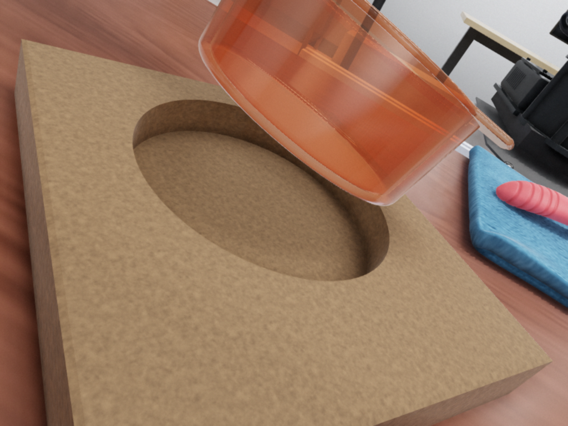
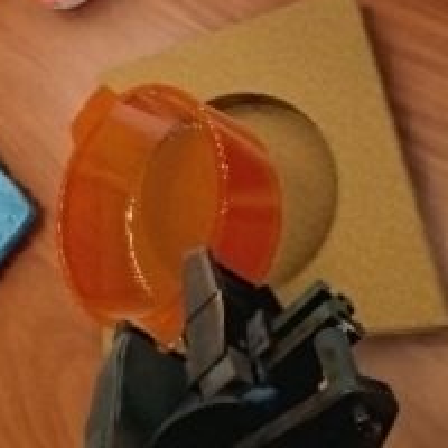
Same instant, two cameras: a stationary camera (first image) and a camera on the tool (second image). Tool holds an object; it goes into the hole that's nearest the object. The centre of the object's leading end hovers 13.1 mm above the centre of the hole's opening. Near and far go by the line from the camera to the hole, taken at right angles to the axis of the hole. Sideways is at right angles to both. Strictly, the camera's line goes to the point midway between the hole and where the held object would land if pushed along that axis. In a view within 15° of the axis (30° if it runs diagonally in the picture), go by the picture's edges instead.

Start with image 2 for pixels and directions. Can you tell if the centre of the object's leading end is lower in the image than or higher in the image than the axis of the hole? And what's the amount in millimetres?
Lower, 16.2 mm
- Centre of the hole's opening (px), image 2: (230, 188)
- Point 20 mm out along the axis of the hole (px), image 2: (210, 175)
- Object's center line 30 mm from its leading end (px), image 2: (143, 203)
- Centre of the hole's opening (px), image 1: (271, 175)
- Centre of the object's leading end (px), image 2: (197, 215)
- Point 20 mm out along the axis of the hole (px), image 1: (300, 123)
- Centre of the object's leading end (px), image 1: (298, 124)
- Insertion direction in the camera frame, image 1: [-0.43, 0.73, 0.53]
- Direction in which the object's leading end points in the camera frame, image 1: [-0.62, 0.71, 0.34]
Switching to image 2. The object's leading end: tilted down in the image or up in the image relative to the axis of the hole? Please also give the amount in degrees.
Up, 10.5°
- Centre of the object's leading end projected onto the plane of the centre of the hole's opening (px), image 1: (281, 155)
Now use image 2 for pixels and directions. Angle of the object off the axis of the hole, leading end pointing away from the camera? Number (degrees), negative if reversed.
-11.4
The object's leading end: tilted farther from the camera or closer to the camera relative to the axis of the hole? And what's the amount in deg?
Closer, 11.4°
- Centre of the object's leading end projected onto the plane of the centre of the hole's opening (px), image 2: (211, 222)
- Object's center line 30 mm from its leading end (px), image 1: (358, 50)
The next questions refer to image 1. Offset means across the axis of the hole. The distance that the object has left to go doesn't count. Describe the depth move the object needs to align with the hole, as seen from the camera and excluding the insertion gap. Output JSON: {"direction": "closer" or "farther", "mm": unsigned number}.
{"direction": "closer", "mm": 16.2}
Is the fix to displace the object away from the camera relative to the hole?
No
